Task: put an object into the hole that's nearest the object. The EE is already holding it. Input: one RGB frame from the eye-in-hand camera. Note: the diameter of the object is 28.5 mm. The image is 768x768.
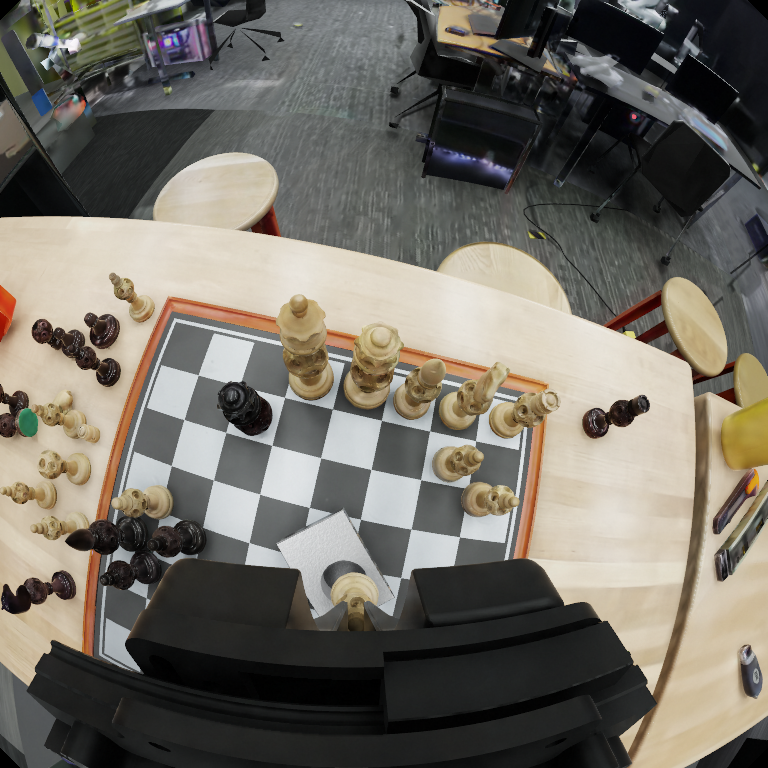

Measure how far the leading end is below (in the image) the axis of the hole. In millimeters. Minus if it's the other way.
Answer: 4
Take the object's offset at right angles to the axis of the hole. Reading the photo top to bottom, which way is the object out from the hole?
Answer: Toward the bottom
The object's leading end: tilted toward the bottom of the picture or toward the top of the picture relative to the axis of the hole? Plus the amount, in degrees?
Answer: Down, 4°
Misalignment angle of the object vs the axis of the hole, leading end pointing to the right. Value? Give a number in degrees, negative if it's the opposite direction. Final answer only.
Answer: 1
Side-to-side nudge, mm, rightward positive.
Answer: -6 mm
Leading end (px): [354, 595]
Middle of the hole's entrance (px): [344, 583]
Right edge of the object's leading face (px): [378, 594]
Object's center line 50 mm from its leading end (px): [355, 616]
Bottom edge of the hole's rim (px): [344, 605]
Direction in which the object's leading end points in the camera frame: [-0.09, 0.36, 0.93]
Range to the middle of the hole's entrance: 24.2 cm
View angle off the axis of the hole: 14°
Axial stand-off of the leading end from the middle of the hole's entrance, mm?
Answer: Can't tell exactly when looking along the axis: probably 3 to 28 mm. A look from the side would help.
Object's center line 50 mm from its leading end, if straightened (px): [357, 622]
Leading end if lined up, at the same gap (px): [344, 589]
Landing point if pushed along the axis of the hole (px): [353, 588]
